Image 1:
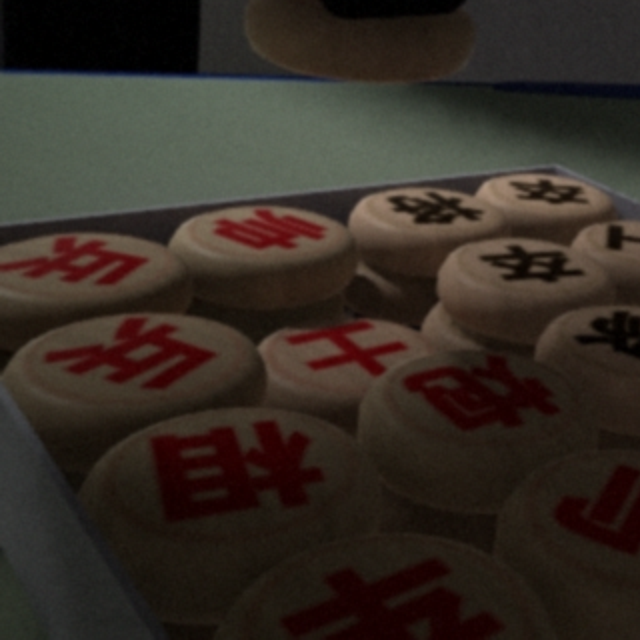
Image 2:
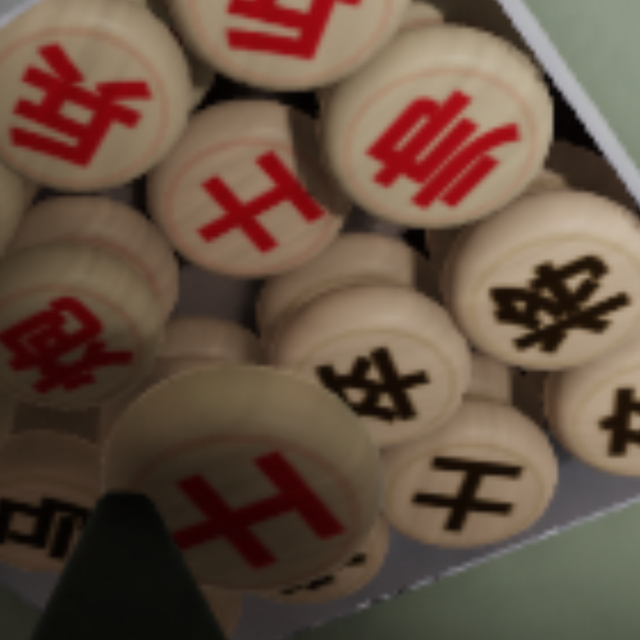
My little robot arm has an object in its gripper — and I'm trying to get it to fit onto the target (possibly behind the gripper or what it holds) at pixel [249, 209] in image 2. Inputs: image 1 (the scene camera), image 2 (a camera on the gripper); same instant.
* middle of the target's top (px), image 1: [352, 350]
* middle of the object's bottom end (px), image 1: [361, 62]
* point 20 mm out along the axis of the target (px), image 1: [363, 209]
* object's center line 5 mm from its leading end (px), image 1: [363, 21]
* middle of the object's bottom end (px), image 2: [240, 447]
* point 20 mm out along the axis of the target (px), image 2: [256, 319]
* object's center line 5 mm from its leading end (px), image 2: [240, 489]
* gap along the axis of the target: 39.6 mm
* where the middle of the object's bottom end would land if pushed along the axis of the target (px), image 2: [230, 200]
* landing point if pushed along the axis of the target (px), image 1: [338, 358]
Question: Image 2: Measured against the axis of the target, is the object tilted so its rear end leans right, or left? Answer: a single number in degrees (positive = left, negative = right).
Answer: 1
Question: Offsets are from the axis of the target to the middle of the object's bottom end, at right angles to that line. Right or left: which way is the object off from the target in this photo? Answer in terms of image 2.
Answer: It's off to the left.
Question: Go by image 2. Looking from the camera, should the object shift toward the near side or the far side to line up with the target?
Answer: Far side
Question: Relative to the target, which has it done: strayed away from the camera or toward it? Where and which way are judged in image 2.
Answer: toward
